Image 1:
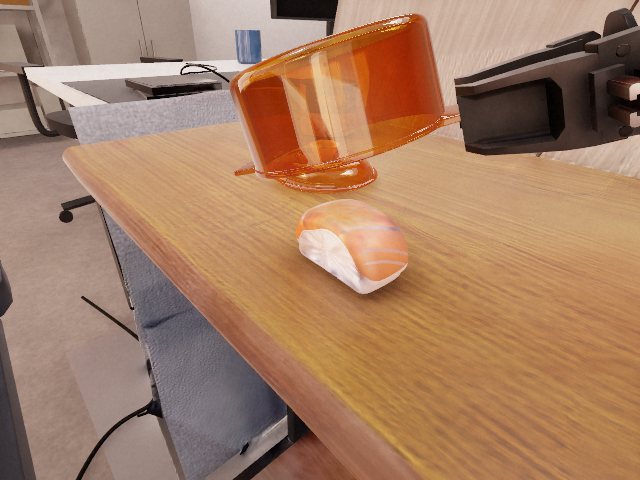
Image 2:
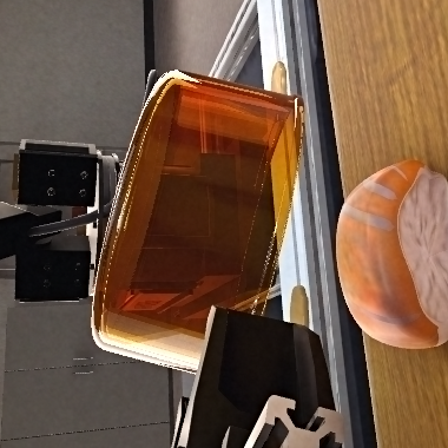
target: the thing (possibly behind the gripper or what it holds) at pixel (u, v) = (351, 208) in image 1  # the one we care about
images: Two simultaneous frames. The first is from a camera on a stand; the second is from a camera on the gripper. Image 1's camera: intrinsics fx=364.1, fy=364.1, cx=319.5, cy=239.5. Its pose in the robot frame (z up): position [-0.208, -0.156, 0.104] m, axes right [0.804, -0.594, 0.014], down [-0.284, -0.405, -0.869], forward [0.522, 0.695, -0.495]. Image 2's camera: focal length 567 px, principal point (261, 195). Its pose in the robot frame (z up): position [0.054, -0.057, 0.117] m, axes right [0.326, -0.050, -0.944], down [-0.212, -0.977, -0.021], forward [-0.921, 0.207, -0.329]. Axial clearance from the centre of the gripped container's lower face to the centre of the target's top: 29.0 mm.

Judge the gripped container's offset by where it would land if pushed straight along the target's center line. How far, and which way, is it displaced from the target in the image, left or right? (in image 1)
3 mm left

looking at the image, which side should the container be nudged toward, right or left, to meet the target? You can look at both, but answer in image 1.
right
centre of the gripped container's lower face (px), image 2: (262, 237)
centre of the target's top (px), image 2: (350, 256)

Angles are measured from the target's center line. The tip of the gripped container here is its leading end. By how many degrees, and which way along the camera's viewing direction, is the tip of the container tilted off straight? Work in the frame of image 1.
5° toward the camera

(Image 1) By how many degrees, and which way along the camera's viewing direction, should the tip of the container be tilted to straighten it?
5° away from the camera

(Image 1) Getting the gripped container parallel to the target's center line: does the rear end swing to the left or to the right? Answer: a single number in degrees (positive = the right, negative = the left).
18

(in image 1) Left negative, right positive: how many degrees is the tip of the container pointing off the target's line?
18°
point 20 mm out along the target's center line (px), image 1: (354, 167)
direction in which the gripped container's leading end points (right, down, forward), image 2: [0.97, 0.25, 0.09]
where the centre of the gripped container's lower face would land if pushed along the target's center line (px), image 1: (344, 203)
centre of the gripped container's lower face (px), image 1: (347, 143)
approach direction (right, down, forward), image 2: [0.94, 0.02, 0.33]
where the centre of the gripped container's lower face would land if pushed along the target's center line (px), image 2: (350, 236)

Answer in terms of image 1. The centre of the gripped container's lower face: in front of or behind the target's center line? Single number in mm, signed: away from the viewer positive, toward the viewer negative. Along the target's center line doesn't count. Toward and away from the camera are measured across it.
5

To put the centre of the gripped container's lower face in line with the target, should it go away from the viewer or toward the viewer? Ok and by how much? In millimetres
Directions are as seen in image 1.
toward, 5 mm
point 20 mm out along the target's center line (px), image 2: (290, 257)
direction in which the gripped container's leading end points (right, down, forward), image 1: [0.29, 0.88, 0.37]
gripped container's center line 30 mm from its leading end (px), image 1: (328, 71)
